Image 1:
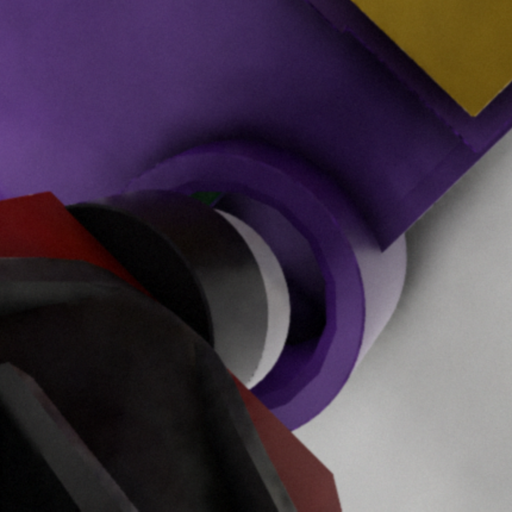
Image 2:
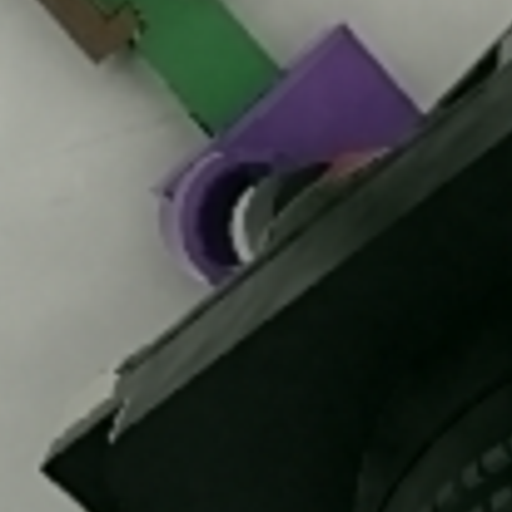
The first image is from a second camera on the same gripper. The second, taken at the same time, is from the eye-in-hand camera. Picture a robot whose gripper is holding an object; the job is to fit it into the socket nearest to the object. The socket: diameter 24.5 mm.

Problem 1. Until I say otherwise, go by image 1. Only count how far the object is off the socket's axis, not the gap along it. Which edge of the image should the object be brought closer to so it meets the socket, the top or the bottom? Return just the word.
bottom
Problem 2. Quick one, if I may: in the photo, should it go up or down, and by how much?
Down, 2 mm
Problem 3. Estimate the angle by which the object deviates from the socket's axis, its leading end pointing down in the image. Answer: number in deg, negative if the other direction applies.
+5
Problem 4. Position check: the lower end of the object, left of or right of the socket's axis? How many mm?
Right, 1 mm
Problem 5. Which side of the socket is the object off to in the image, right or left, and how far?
Right, 1 mm
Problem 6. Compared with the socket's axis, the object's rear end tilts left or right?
Left
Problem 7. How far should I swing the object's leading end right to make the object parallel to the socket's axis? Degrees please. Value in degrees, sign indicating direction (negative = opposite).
-3
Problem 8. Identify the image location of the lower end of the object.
[202, 300]
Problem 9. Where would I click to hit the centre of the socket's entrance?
[218, 299]
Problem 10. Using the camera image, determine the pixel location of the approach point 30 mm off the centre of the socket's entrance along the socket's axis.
[125, 377]
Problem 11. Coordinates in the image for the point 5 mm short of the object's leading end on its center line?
[185, 308]
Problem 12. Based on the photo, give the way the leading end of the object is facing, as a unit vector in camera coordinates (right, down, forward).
[0.40, 0.00, 0.92]
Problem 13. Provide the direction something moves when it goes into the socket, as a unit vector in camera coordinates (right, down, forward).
[0.35, -0.08, 0.93]
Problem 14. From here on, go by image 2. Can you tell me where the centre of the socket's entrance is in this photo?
[254, 221]
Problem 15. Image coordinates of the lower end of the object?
[274, 228]
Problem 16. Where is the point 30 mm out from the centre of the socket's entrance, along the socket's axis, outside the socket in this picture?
[295, 228]
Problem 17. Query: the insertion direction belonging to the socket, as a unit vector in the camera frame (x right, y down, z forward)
[-0.22, 0.06, 0.97]
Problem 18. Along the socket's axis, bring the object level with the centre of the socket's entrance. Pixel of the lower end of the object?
[263, 226]
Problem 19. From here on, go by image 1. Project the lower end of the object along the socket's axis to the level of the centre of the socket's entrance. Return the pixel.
[226, 281]
